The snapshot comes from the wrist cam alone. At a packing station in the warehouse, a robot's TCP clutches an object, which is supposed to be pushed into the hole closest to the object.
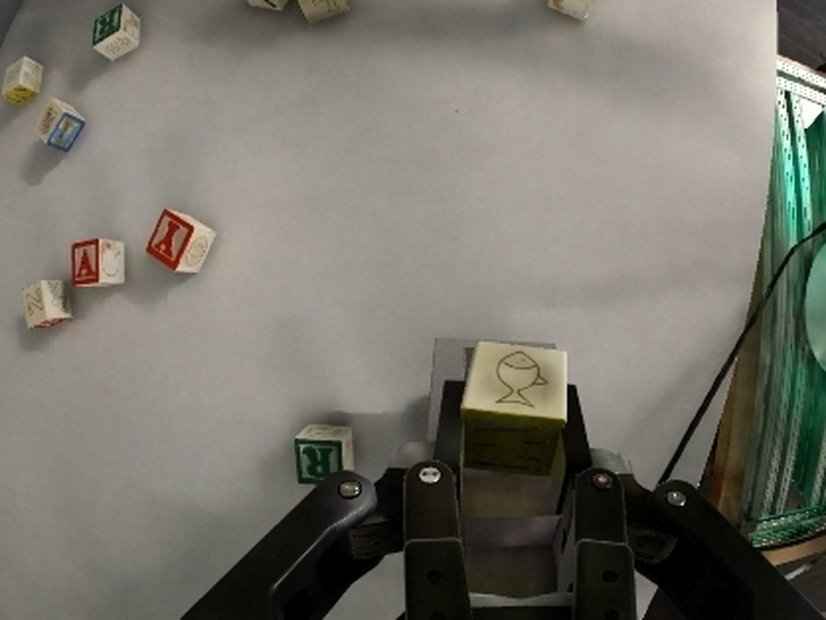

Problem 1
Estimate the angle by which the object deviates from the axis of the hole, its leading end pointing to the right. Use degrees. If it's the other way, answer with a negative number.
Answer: 0
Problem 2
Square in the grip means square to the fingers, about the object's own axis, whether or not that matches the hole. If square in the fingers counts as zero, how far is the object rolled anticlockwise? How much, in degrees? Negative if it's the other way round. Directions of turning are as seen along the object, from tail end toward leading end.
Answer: -6
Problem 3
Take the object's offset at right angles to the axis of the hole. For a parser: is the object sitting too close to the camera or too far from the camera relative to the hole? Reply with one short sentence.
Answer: It is too close to the camera.
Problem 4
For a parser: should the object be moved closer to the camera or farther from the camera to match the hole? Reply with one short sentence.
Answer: It should be moved farther from the camera.
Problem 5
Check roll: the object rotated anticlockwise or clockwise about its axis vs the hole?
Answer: Clockwise
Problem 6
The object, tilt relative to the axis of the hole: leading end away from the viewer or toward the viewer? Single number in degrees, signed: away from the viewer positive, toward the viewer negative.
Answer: 8
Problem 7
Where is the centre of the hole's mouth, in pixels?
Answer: (506, 444)
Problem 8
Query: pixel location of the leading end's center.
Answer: (509, 438)
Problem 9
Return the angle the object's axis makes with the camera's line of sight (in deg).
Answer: 39°
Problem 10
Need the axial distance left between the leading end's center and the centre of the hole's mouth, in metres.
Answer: 0.0118 m
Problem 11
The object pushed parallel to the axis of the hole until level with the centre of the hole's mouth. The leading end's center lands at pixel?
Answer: (505, 461)
